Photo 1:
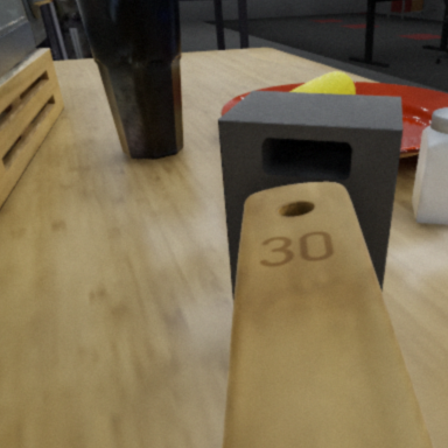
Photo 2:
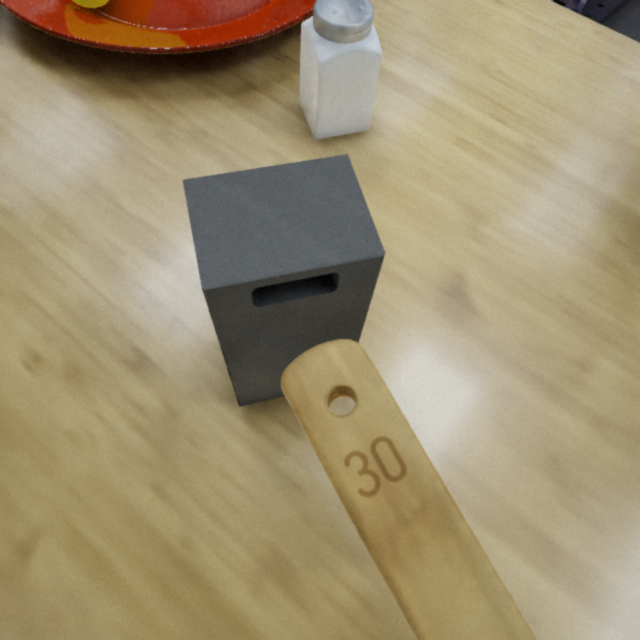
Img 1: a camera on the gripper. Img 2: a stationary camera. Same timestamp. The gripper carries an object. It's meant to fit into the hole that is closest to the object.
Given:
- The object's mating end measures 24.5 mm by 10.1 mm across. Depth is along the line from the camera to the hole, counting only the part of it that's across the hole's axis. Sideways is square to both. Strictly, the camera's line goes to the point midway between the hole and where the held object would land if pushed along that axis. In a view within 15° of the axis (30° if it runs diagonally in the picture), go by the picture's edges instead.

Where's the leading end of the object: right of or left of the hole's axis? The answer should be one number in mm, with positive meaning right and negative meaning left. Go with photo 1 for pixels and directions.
1.9

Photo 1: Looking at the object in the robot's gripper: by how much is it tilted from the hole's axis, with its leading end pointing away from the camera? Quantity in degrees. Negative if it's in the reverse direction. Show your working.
Leading end at [295, 198]
50 mm back along its center line: [309, 324]
If it were straight, that would be at [239, 327]
The difference has a component of 25.7 px closer to the camera
At about 4.74 px/mm, that's 25.7 / 4.74 = 5.4 mm
Its tail end leans asin(5.4 / 50) = 6° that way, so its leading end points farther from the camera
Final answer: 6

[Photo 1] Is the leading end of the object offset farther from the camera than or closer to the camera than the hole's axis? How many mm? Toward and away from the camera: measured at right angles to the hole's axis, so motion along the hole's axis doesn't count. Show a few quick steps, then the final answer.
Photo 1: leading end at [295, 198], hole at [305, 159]
Photo 2: leading end at [312, 352], hole at [296, 290]
Let g be the gap along the axis, d the offset away from photo 1's camera, and s the offset to the right in photo 1
s ≈ 1.9 mm
In photo 1 it looks 9.9 mm out along the axis: 0.37 g + 0.93 d - 0.02 s = 9.9
In photo 2 it looks 17.7 mm out along the axis: 0.87 g + 0.42 d + 0.25 s = 17.7
Solving: g = 18.1 mm, d = 3.5 mm
Final answer: farther, 3.5 mm

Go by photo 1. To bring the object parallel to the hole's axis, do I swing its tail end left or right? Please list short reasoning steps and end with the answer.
Leading end at [295, 198]
50 mm back along its center line: [309, 324]
If it were straight, that would be at [239, 327]
The difference has a component of 61.6 px right
At about 6.28 px/mm, that's 61.6 / 6.28 = 9.8 mm
Its tail end leans asin(9.8 / 50) = 11° that way, so its leading end points left
Final answer: left

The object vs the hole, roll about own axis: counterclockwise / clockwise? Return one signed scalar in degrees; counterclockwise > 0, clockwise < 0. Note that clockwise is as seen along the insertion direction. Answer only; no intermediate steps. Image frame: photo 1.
8

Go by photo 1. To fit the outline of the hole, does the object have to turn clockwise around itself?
yes
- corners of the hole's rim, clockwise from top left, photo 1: [261, 137], [352, 142], [349, 180], [262, 174]
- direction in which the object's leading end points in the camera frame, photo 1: [-0.03, -0.50, 0.86]
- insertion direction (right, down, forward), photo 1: [0.19, -0.52, 0.84]
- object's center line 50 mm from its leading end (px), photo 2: [409, 524]
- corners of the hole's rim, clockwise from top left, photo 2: [250, 288], [340, 271], [336, 291], [253, 307]
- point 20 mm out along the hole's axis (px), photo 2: [313, 353]
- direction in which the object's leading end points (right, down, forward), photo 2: [-0.46, -0.79, 0.40]
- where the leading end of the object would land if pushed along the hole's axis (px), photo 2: [297, 296]
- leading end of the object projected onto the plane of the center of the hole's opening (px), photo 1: [307, 172]
